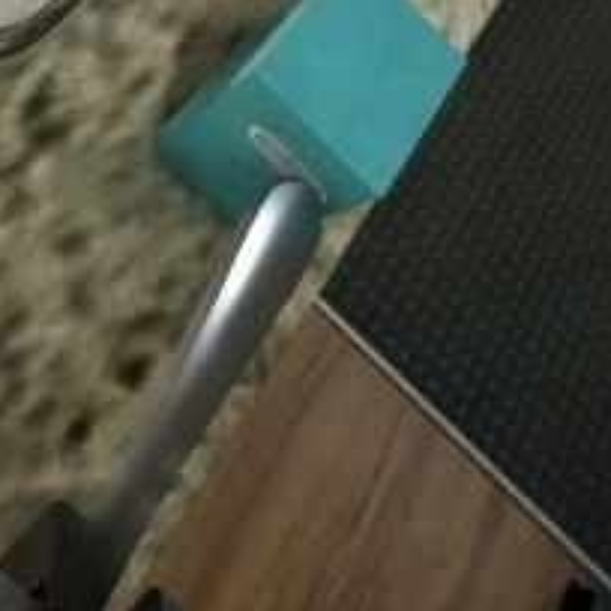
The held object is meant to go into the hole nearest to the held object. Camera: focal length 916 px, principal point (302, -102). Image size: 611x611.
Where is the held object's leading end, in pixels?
(307, 185)
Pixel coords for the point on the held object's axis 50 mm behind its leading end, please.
(205, 358)
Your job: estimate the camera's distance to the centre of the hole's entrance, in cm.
22.9 cm
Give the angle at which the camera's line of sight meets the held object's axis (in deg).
49°
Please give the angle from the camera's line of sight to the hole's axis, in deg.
62°
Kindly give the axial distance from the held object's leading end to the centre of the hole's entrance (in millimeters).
1.2 mm
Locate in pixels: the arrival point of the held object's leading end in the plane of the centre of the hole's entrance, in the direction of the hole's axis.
(309, 181)
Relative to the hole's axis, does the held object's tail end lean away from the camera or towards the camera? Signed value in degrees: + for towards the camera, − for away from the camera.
13
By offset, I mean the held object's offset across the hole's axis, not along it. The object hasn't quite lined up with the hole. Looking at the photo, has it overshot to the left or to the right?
It has overshot to the right.
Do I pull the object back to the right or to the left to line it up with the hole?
left
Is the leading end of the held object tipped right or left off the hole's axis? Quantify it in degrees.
Left, 3°
